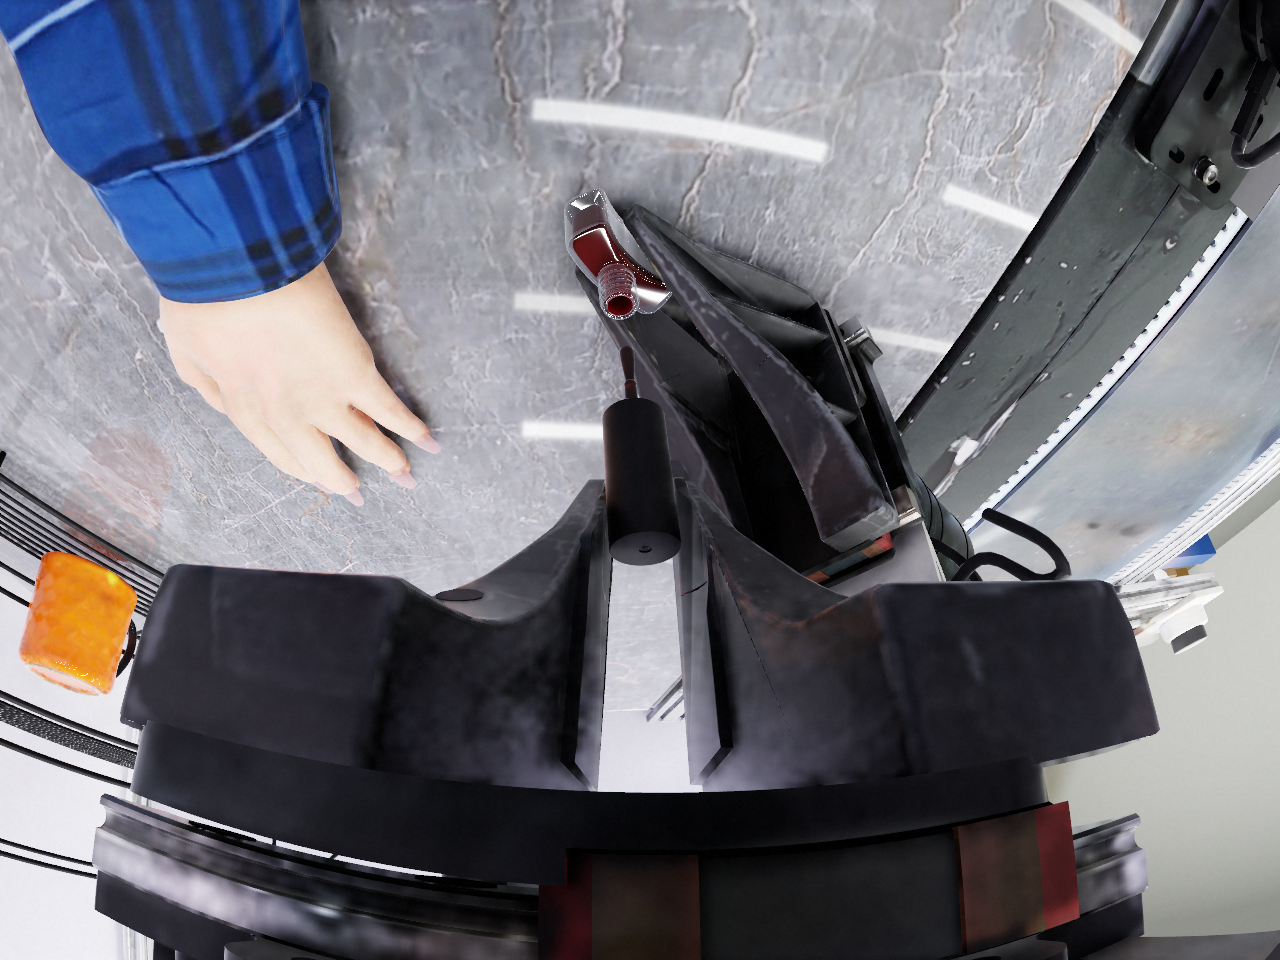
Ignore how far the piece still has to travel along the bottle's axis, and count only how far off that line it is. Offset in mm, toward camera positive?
3.4 mm
